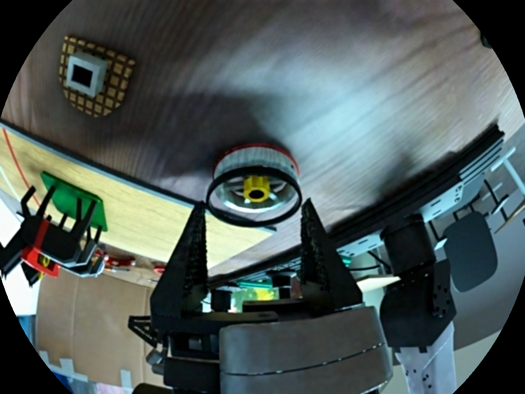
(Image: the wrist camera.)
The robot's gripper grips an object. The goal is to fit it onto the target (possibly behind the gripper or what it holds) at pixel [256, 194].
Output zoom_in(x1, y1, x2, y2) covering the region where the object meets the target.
zoom_in(170, 140, 320, 290)
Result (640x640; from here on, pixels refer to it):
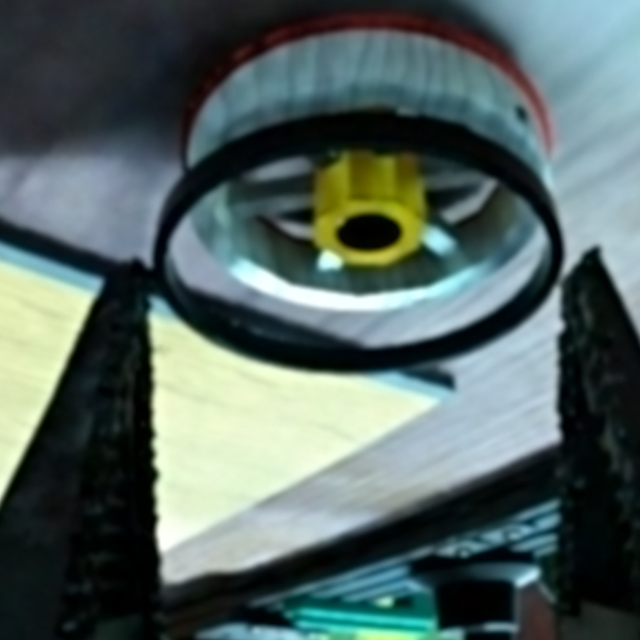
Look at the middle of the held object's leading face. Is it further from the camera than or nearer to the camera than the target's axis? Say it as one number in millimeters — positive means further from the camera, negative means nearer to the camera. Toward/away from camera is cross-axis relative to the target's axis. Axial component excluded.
4.3
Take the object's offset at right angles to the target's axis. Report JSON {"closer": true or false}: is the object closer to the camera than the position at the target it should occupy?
{"closer": false}
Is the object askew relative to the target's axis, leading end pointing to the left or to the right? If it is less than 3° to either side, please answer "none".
none
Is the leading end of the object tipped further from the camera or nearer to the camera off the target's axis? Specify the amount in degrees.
0°
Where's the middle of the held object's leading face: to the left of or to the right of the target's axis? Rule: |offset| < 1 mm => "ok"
left
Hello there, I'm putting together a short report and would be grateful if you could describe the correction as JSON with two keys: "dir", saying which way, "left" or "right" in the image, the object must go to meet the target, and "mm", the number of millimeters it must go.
{"dir": "right", "mm": 2.2}
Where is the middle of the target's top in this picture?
[370, 233]
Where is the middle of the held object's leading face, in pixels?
[358, 255]
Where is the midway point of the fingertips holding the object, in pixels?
[359, 269]
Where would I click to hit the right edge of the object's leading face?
[556, 248]
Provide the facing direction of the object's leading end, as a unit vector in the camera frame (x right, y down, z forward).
[-0.05, -0.81, 0.59]
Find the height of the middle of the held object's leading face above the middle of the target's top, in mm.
1.6 mm
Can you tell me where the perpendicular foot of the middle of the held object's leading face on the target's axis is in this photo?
[370, 240]
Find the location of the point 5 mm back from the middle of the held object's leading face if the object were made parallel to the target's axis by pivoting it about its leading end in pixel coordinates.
[358, 278]
